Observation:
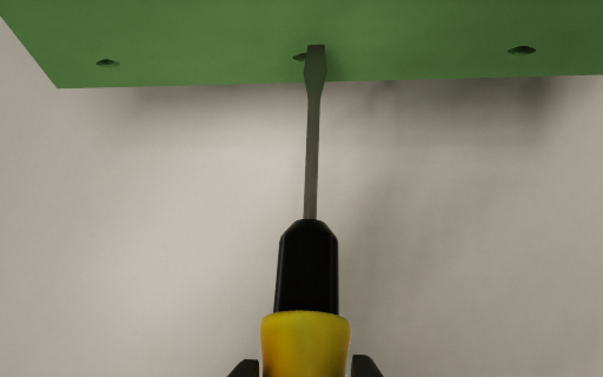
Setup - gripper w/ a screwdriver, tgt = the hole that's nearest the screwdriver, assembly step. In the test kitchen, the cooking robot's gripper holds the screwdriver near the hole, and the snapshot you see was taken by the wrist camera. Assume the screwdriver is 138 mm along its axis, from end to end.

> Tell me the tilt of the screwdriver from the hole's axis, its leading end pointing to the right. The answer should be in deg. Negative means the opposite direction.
-1
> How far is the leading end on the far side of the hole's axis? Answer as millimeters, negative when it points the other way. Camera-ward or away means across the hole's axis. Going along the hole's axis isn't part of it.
-7.3
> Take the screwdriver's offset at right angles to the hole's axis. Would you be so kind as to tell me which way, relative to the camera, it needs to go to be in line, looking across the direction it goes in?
Away from the camera
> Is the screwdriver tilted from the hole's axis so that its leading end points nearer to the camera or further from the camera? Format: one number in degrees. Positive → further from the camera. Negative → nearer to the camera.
-1
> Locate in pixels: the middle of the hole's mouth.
(305, 57)
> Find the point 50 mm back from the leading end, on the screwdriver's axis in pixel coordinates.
(308, 244)
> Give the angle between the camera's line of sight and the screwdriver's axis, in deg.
51°
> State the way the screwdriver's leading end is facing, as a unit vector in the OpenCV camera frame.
[0.04, -0.90, 0.43]
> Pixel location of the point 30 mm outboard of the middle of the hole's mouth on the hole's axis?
(298, 163)
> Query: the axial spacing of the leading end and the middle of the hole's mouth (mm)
1.9 mm
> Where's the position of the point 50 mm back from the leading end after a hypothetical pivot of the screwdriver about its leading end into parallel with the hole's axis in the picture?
(304, 241)
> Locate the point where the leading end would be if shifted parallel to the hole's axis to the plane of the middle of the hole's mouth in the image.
(316, 38)
